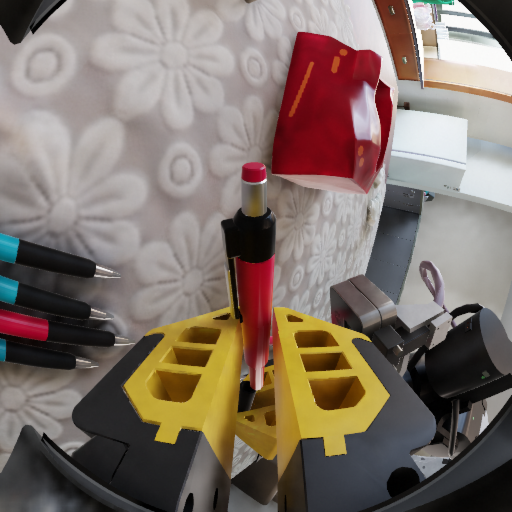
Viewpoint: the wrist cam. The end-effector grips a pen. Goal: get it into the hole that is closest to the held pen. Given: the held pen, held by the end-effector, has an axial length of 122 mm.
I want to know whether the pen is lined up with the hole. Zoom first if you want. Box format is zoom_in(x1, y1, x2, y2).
zoom_in(190, 350, 290, 450)
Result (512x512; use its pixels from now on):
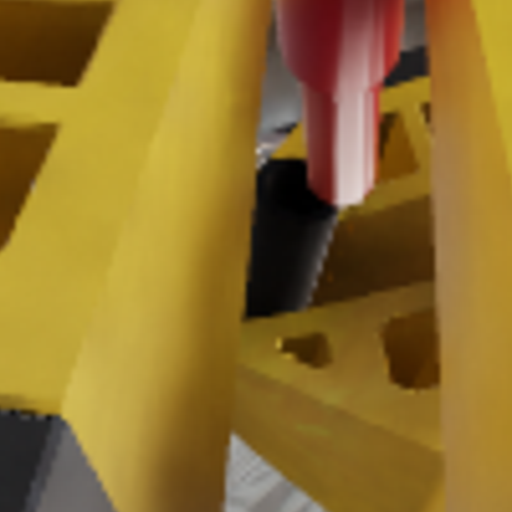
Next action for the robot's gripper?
Tilt the pen's back end 6.3 degrees to the right and 21.2 degrees away from the viewer, pivoting on its leading end. Shift the pen 4.2 mm to the left and 1.9 mm away from the viewer. Then slide it straight in.
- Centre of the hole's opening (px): (298, 188)
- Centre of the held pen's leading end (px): (342, 174)
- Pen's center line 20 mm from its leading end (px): (340, 106)
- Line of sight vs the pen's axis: 20.0 degrees
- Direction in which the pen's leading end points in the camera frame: [0.01, 0.75, 0.66]
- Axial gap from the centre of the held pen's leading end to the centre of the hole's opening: 6.7 mm
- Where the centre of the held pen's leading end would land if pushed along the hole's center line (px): (331, 209)
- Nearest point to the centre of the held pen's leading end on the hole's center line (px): (308, 152)
